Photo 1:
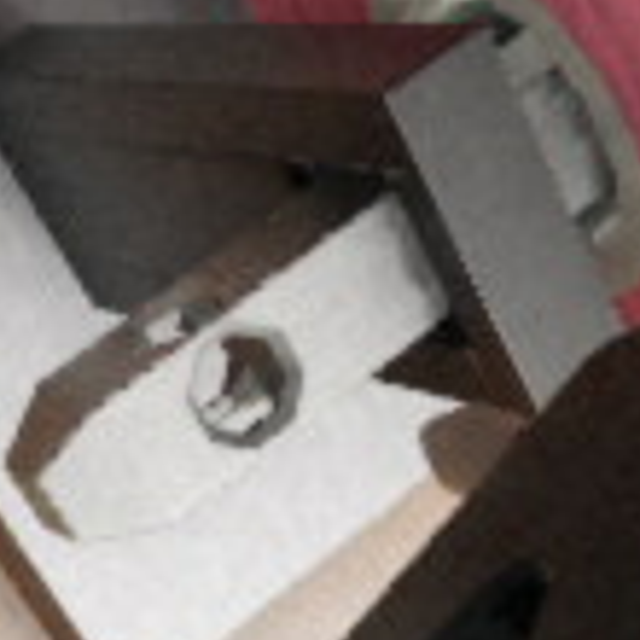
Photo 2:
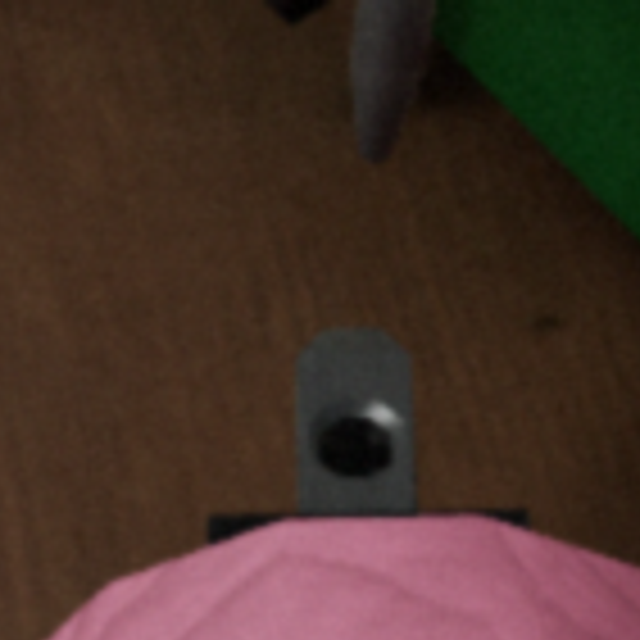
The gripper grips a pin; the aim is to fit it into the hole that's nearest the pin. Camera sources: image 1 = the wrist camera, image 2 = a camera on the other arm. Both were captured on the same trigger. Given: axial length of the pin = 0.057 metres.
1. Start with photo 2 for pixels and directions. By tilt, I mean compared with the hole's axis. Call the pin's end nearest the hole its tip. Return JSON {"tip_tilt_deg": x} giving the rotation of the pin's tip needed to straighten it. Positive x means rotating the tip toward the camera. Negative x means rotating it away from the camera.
{"tip_tilt_deg": -10}
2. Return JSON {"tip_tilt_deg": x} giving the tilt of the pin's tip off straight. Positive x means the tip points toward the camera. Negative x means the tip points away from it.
{"tip_tilt_deg": 10}
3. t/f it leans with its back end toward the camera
false
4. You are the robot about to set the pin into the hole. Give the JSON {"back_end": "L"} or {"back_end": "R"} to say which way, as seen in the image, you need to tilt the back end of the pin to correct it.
{"back_end": "L"}
